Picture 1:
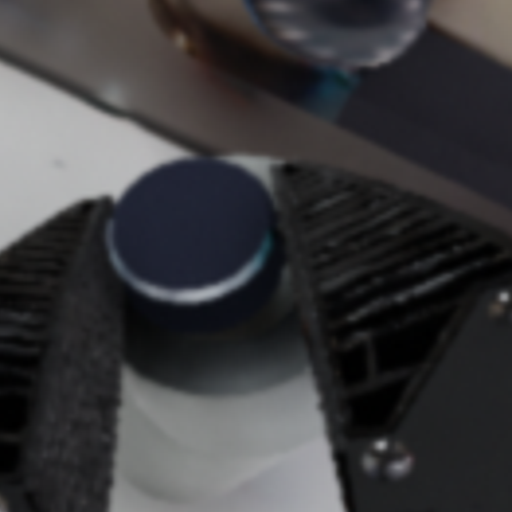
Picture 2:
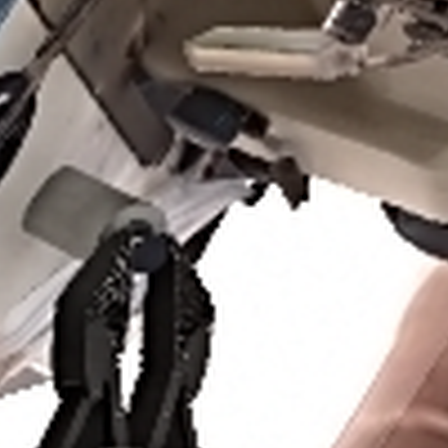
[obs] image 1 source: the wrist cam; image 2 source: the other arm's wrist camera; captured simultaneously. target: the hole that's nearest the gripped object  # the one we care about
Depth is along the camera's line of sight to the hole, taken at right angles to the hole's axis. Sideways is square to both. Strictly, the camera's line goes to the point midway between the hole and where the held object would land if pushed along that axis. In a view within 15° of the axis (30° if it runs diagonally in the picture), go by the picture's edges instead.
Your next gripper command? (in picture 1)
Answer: Shift the gripped object 3 mm to the right and 2 mm further from the camera. Then slide it straight in.

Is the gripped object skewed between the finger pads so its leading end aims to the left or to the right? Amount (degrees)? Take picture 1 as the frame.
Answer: left, 1°

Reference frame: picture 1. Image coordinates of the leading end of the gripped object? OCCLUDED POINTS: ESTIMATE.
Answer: (203, 265)

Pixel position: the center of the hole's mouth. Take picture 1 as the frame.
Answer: (224, 268)

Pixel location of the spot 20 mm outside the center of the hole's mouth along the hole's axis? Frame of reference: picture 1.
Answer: (204, 201)

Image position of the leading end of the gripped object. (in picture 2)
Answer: (134, 248)

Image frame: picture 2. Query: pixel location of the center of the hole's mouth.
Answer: (132, 240)

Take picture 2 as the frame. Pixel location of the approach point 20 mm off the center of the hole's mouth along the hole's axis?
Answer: (155, 251)

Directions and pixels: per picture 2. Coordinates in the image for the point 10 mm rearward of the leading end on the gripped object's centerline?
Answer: (145, 253)

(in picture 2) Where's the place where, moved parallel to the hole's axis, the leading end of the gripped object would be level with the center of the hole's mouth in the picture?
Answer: (126, 244)

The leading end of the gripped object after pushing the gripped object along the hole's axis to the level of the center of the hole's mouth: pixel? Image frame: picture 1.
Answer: (209, 284)

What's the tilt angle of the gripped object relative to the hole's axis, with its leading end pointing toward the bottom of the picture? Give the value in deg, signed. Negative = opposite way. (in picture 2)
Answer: -1
